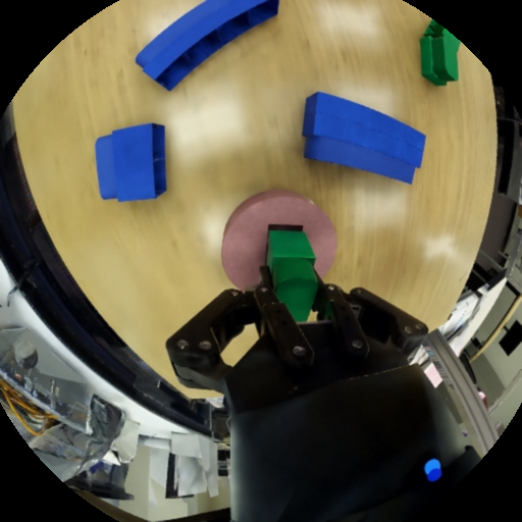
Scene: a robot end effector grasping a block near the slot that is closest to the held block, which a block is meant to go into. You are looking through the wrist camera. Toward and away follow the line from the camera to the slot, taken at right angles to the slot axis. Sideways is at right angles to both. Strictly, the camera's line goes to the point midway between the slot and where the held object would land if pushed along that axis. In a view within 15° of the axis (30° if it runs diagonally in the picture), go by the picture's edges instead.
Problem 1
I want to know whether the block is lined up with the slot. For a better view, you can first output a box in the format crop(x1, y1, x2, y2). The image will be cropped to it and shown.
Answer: crop(210, 190, 340, 320)
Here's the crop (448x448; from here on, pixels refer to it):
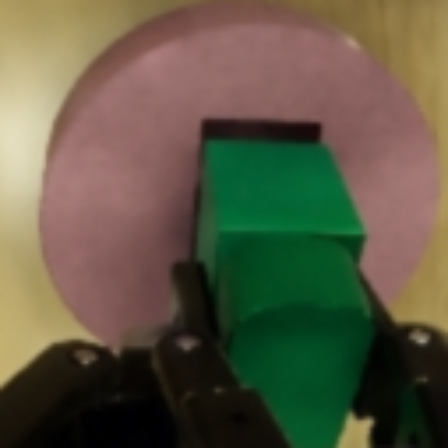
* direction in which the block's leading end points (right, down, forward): [-0.03, -0.60, 0.80]
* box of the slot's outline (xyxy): [183, 118, 322, 319]
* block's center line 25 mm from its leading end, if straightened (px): (275, 298)

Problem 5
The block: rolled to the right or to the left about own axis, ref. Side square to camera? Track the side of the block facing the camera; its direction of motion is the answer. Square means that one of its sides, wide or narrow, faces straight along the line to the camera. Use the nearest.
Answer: right
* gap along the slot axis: 0.6 cm
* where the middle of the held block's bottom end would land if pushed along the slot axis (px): (250, 232)

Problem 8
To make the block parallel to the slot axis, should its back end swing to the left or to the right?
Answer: right

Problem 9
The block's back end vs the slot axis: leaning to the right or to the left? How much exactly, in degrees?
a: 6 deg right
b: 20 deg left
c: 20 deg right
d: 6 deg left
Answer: d
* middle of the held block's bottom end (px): (254, 244)
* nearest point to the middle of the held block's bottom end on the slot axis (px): (253, 238)
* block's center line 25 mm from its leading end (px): (267, 305)

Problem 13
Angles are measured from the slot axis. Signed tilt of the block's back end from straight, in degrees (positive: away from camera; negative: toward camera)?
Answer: +3°

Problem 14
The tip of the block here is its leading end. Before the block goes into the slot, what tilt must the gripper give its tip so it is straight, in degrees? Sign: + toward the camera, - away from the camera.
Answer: -3°
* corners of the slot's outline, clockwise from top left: (201, 118), (322, 122), (287, 317), (183, 319)
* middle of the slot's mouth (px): (249, 227)
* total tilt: 6 deg
